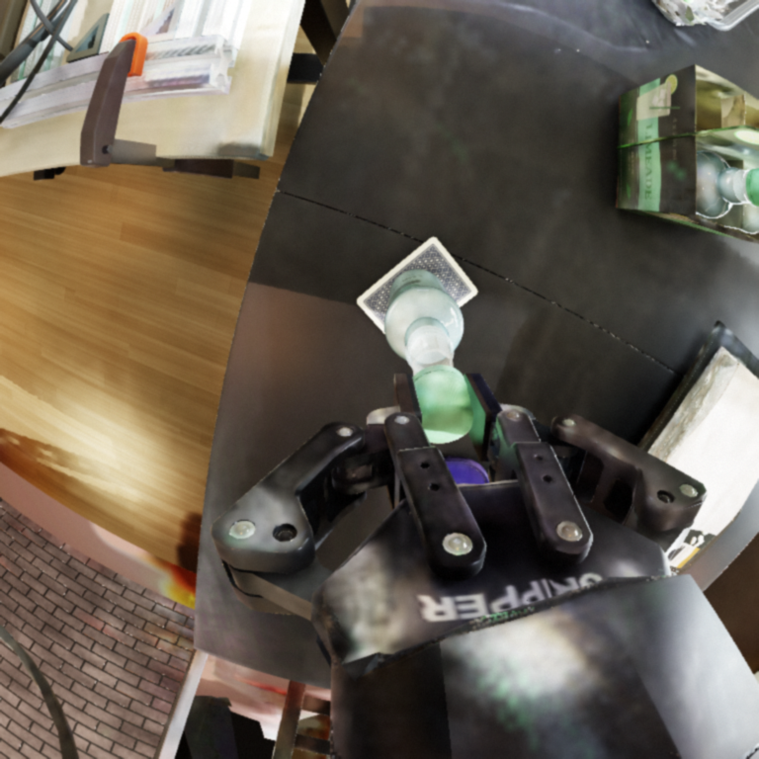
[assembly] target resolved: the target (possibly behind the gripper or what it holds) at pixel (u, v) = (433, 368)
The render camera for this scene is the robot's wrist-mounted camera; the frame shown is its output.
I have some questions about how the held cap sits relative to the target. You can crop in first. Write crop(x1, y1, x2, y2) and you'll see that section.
crop(370, 290, 510, 430)
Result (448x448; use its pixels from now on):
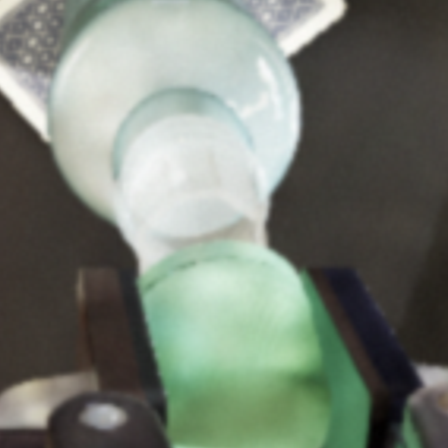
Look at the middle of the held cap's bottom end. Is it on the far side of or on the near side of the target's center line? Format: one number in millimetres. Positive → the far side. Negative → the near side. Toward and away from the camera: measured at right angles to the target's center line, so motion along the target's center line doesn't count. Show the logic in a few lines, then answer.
Leading end at [214, 307], target at [202, 251]
Gap along the axis ≈ 15.4 mm
Pushed straight on, it lands at [205, 263]
Its miss has a component of 12.0 px to the far side
Scale that way ≈ 6.19 px/mm
Offset = 12.0 / 6.19 = 1.9 mm
=> +1.9
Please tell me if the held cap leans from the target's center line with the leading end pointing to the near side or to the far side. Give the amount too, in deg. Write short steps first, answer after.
Leading end at [214, 307]
20 mm back along its center line: [235, 418]
If it were straight, that would be at [228, 378]
The difference has a component of 45.1 px to the far side
At about 6.93 px/mm, that's 45.1 / 6.93 = 6.5 mm
Its rear end leans asin(6.5 / 20) = 19° that way, so its leading end points to the near side
=> near side, 19°
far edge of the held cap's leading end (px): [226, 367]
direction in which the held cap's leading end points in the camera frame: [-0.03, -0.68, 0.73]
